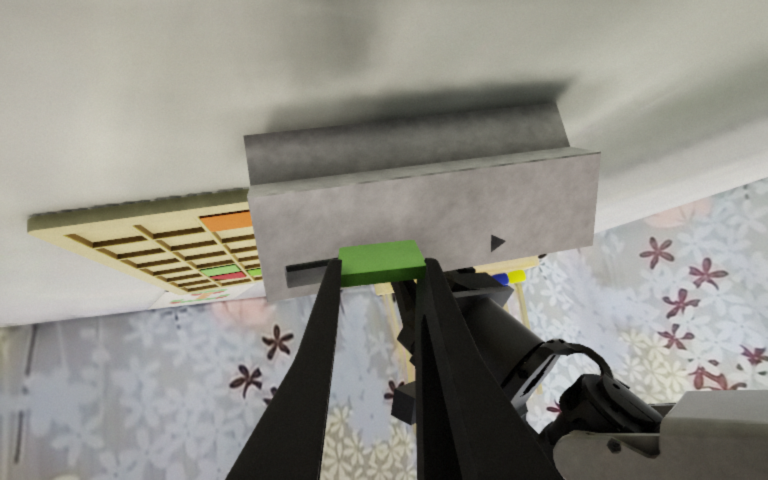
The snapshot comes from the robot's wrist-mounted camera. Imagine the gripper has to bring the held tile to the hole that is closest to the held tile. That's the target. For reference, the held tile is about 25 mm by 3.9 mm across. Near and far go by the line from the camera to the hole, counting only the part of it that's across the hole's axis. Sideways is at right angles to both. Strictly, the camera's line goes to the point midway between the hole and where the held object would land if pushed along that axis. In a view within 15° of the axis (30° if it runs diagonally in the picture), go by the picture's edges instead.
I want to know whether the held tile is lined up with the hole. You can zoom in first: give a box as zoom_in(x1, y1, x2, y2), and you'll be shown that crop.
zoom_in(150, 80, 460, 390)
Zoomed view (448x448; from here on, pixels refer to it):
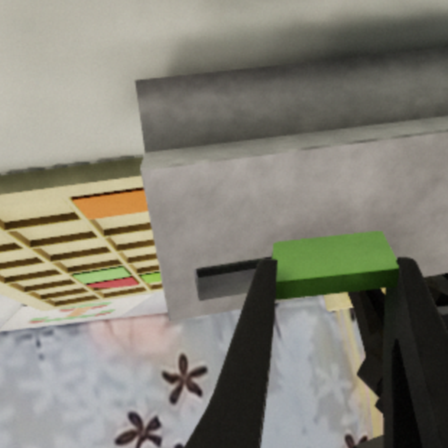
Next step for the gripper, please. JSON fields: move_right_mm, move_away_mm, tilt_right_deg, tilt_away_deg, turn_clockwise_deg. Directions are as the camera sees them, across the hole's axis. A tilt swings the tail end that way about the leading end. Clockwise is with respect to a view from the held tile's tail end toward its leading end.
{"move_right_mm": -18.3, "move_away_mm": 4.3, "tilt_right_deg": 8, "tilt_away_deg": 5, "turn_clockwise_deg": 0}
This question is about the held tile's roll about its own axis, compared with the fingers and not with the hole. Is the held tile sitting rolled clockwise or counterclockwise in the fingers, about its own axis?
counterclockwise
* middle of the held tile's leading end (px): [328, 243]
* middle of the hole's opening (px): [257, 275]
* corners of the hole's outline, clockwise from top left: [193, 269], [314, 249], [317, 281], [198, 301]
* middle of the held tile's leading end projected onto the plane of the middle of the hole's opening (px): [318, 228]
